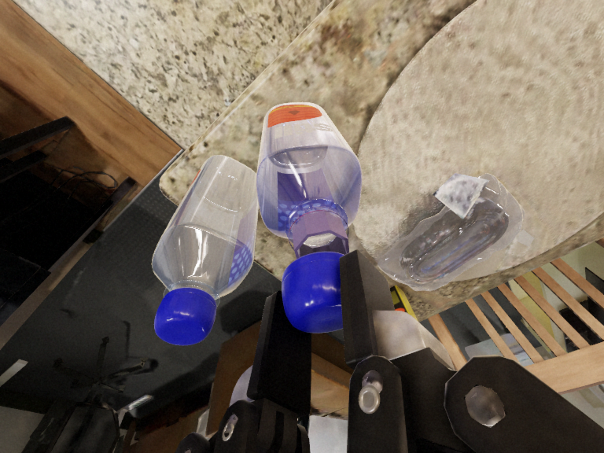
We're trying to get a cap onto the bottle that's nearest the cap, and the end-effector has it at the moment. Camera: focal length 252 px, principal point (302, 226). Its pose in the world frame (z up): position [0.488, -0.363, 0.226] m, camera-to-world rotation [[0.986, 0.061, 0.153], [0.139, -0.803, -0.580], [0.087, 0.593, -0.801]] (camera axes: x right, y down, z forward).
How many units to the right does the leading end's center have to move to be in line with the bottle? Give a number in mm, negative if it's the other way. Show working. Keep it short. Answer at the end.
Leading end at (318, 272), bottle at (322, 252)
Gap along the axis ≈ 12.4 mm
Pushed straight on, it lands at (315, 252)
Its miss has a component of 7.3 px to the left
Scale that way ≈ 2.17 px/mm
Offset = 7.3 / 2.17 = 3.4 mm
Answer: 3.4
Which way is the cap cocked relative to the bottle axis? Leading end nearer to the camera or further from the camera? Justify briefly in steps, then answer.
If it were straight, the cap would be seen about 48° from end-on
It's seen about 58° from end-on
Its rear end leans 58 - 48 = 10° further from the camera, so its leading end points nearer to the camera
Answer: Nearer
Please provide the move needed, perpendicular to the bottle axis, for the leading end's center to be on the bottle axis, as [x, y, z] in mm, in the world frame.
[3.5, 0.1, 0.0]
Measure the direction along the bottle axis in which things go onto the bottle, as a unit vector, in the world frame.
[0.00, 0.00, -1.00]
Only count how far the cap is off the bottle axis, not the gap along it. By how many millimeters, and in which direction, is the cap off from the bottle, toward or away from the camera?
1.0 mm toward the camera
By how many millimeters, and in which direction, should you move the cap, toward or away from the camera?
1.0 mm away from the camera
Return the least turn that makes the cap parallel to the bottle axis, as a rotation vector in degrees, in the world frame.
[-10, -3, 0]
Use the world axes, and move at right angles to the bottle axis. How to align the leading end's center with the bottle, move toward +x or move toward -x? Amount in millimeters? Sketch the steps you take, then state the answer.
Move to the right ≈ 3.3 mm, along [0.95, 0.32, 0.00]
Move further from the camera ≈ 1.0 mm, along [0.32, -0.95, 0.00]
x: 3.3 × 0.95 + 1.0 × 0.32 = 3.5 mm
Answer: 3.5 mm +x
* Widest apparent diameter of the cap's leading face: 74 px
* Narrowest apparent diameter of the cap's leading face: 40 px
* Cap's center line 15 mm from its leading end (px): (325, 306)
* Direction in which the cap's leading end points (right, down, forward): [-0.12, -0.73, 0.68]
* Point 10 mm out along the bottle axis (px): (326, 268)
